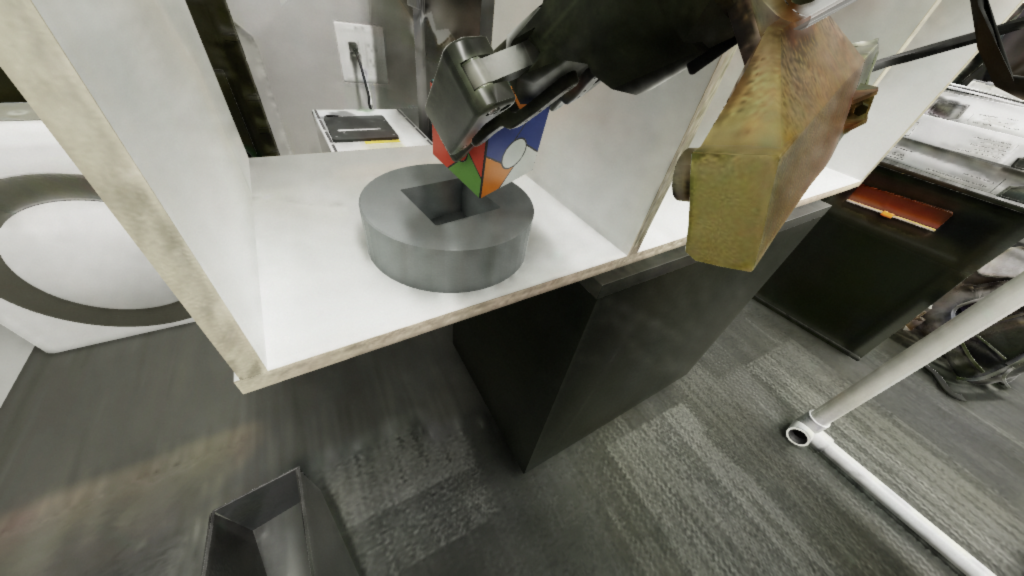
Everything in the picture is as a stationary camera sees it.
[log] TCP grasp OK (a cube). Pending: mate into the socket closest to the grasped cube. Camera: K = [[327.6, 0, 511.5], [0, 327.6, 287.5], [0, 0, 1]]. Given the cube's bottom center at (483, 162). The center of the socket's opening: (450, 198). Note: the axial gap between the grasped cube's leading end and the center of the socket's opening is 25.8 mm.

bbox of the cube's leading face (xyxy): [432, 131, 532, 199]
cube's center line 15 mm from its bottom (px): (485, 146)
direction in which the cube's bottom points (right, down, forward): [-0.17, 0.49, 0.86]
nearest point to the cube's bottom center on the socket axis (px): (450, 167)
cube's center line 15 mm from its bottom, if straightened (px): (485, 143)
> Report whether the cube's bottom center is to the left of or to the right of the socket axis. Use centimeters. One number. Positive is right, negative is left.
2.51
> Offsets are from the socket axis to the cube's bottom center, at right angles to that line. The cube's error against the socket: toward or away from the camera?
Away
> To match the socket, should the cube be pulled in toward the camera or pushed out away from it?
Pulled in
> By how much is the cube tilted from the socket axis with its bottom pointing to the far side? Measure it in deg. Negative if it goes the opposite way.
17.5
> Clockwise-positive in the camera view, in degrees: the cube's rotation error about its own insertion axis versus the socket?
-7.5°
